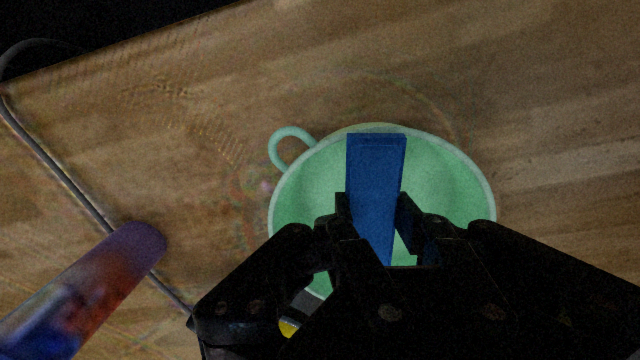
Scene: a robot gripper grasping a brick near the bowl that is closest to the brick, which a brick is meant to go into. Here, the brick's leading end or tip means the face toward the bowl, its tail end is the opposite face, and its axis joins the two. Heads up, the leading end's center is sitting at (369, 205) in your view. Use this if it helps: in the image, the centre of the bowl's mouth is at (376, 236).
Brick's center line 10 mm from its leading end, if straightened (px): (370, 214)
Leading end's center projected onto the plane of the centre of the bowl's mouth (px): (369, 202)
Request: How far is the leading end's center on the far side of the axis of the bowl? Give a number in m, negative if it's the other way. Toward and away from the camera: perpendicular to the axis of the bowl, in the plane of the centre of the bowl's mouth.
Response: -0.028
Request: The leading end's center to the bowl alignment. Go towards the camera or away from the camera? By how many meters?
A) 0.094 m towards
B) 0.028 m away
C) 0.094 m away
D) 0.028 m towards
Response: B
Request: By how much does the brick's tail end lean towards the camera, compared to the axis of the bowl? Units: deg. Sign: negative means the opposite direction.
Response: +0.1
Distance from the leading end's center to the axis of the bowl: 0.028 m
